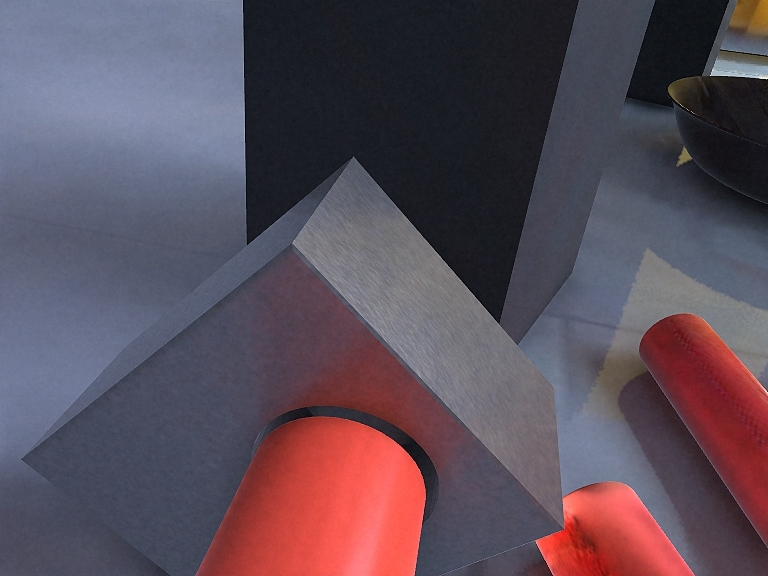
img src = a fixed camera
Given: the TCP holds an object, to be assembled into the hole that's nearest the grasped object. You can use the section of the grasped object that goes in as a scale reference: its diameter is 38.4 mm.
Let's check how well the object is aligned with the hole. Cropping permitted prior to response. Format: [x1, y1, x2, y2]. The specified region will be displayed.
[160, 206, 530, 576]
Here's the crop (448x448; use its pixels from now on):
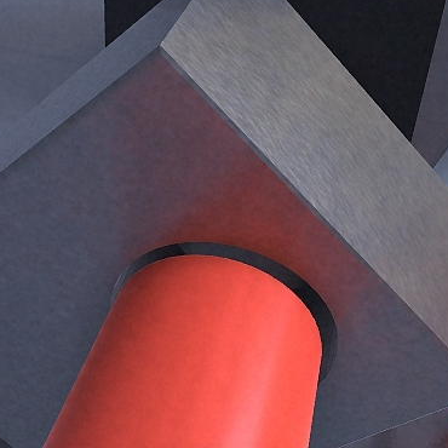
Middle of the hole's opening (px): (222, 330)
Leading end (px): (217, 333)
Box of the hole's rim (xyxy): [111, 242, 338, 407]
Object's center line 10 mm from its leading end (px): (202, 378)
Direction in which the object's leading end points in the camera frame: [0.18, -0.48, 0.86]
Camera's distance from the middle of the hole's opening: 14.5 cm
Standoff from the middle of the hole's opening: 3.3 mm
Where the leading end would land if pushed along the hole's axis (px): (221, 319)
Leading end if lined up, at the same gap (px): (217, 344)
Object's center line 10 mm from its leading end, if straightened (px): (202, 378)

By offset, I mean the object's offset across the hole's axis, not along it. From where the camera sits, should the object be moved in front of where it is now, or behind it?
behind

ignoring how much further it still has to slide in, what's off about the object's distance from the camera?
it's too close

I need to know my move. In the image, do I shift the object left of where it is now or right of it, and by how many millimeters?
Right of it, 0.7 mm

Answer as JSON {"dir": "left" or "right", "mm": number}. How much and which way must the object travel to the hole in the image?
{"dir": "right", "mm": 0.7}

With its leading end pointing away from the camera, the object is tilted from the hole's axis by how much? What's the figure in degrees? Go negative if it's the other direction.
1
